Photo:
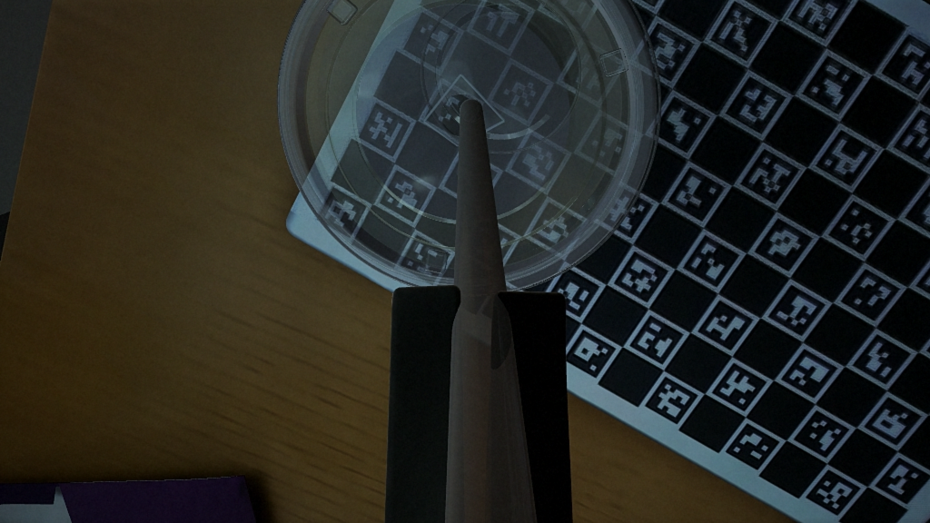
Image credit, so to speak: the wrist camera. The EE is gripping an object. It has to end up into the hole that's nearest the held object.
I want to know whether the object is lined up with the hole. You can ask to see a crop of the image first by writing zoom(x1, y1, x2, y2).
zoom(410, 40, 540, 170)
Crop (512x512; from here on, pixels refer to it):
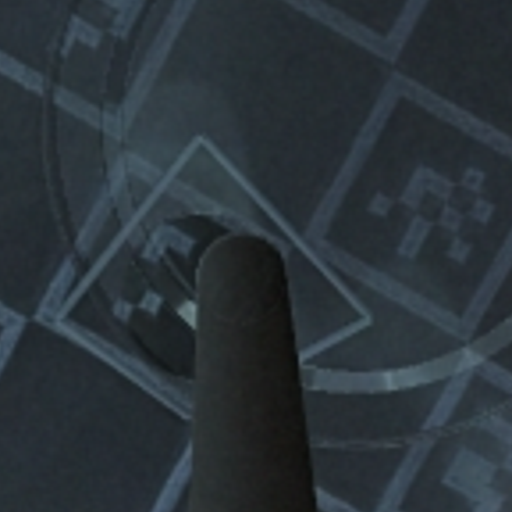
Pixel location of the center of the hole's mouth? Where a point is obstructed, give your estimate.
(219, 283)
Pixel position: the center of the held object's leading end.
(242, 278)
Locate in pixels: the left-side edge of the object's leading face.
(196, 278)
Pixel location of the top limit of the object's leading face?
(242, 231)
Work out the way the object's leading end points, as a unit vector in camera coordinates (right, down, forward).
[0.00, -0.31, 0.95]
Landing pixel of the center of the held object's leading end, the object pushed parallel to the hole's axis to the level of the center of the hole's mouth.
(247, 273)
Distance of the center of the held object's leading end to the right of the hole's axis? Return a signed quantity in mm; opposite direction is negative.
+2
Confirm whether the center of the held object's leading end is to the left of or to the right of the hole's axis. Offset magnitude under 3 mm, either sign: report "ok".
ok
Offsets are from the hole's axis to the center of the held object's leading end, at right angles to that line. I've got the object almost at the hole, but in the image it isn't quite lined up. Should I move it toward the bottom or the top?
bottom
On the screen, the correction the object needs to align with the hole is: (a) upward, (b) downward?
(b) downward
